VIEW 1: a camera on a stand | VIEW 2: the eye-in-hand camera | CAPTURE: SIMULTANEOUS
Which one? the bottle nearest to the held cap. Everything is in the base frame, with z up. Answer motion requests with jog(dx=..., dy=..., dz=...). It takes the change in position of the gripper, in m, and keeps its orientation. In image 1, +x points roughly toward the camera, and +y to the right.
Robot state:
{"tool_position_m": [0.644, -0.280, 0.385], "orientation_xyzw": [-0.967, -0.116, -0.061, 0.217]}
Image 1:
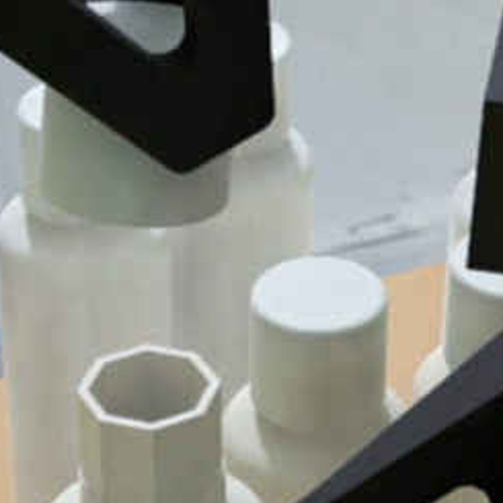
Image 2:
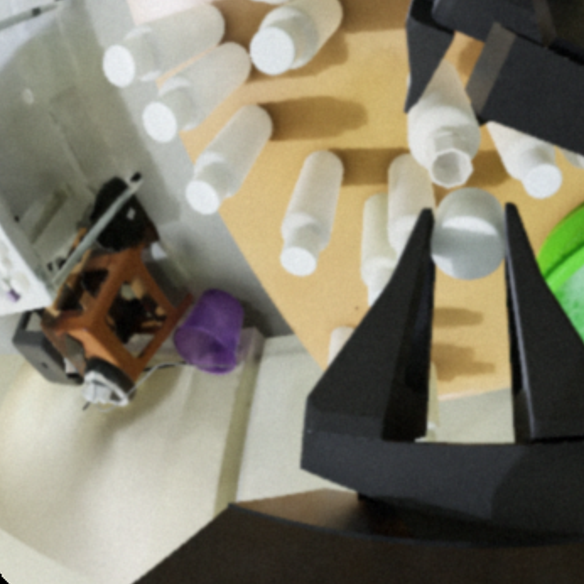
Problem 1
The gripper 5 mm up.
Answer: jog(dx=0.000, dy=0.000, dz=0.005)
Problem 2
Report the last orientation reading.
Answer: [-0.967, -0.116, -0.061, 0.217]
